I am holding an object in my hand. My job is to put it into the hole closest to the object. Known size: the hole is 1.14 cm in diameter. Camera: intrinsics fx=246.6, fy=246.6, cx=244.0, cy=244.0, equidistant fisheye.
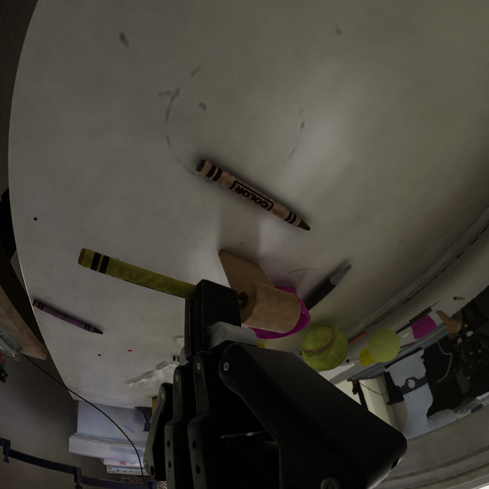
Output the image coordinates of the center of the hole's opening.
[241, 301]
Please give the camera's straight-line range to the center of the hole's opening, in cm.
14.2 cm
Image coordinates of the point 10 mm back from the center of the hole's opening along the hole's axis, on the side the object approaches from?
[227, 296]
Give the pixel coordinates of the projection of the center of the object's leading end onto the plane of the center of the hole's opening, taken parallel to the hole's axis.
[242, 305]
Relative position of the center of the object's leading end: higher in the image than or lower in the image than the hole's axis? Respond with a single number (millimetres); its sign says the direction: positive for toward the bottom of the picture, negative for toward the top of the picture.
2
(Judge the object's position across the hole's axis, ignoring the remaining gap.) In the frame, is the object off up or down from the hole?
down
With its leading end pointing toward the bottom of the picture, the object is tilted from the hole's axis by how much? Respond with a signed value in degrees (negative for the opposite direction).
-1
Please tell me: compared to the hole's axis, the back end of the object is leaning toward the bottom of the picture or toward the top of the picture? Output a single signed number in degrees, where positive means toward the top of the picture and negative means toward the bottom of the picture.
-1
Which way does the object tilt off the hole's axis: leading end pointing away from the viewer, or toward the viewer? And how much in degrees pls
away, 1°
